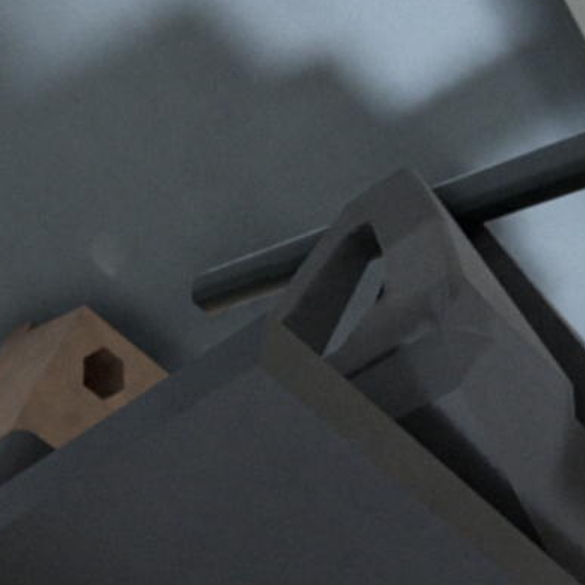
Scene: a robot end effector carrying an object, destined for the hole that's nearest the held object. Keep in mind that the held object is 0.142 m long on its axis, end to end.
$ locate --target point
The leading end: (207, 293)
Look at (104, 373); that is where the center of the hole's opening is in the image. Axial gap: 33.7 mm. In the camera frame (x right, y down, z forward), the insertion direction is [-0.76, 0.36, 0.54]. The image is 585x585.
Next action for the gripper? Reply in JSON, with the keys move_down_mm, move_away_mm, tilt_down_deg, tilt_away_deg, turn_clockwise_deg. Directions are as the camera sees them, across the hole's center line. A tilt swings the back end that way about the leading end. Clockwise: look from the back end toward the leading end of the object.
{"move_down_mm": 6.7, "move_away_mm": -3.2, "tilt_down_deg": -3, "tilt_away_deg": 4, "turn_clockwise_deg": 0}
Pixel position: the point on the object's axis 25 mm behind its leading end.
(289, 264)
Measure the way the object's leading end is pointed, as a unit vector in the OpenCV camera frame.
[-0.74, 0.30, 0.61]
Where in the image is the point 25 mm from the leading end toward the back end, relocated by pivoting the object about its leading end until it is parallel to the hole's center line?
(294, 255)
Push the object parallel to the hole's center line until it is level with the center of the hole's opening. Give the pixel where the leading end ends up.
(104, 338)
